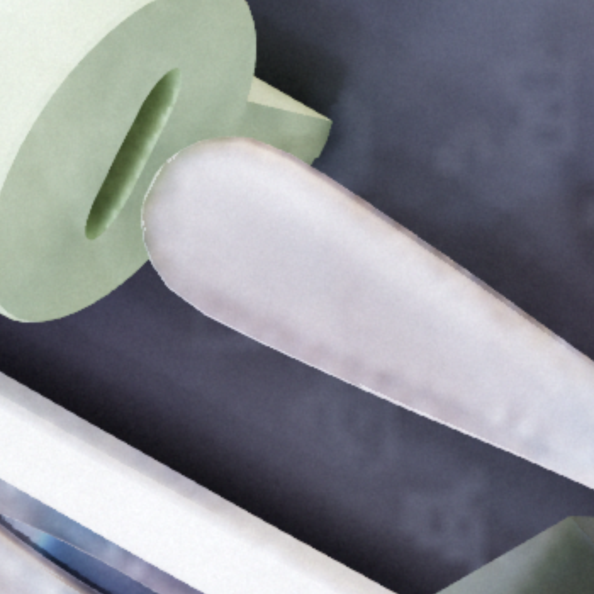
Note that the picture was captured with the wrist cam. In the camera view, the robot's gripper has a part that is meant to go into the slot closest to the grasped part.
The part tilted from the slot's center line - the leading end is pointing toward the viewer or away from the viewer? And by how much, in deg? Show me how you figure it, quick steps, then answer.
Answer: If it were straight, the part would be seen about 65° from end-on
It's seen about 74° from end-on
Its rear end leans 74 - 65 = 9° away from the viewer, so its leading end points toward the viewer
Final answer: toward, 9°
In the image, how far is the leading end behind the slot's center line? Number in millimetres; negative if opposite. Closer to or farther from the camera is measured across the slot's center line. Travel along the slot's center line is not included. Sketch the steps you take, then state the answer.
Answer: Leading end at (152, 180), slot at (133, 154)
Gap along the axis ≈ 6.0 mm
Pushed straight in, it lands at (109, 155)
Its miss has a component of 19.4 px toward the viewer
Scale that way ≈ 4.04 px/mm
Offset = 19.4 / 4.04 = 4.8 mm
Final answer: -4.8
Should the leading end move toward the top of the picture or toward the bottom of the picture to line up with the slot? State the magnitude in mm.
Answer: up, 1.5 mm
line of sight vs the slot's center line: 64°
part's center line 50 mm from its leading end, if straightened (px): (525, 399)
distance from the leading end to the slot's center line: 5.0 mm
